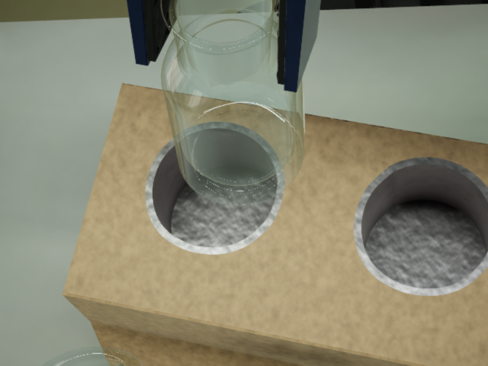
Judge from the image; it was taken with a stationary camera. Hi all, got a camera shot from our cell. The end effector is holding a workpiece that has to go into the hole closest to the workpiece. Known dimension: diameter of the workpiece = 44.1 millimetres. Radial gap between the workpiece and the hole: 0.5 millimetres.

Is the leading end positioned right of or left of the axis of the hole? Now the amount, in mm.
Right, 13.2 mm

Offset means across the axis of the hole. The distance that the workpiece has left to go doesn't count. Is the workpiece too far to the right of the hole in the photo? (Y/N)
Y

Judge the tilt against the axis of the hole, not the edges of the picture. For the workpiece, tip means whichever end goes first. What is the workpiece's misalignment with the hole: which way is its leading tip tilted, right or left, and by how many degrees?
Left, 6 degrees

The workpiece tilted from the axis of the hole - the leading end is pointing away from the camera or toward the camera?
Toward

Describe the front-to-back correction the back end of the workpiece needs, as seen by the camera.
Leaning toward the camera

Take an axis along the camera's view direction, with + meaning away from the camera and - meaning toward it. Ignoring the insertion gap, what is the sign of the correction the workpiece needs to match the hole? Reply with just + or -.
-

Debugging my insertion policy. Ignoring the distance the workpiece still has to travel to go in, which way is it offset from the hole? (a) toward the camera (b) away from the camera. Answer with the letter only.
b
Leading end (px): (240, 152)
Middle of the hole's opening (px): (213, 187)
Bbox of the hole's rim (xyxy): [152, 128, 277, 247]
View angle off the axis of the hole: 21°
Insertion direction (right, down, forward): [0.12, 0.34, 0.93]
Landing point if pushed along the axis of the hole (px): (245, 166)
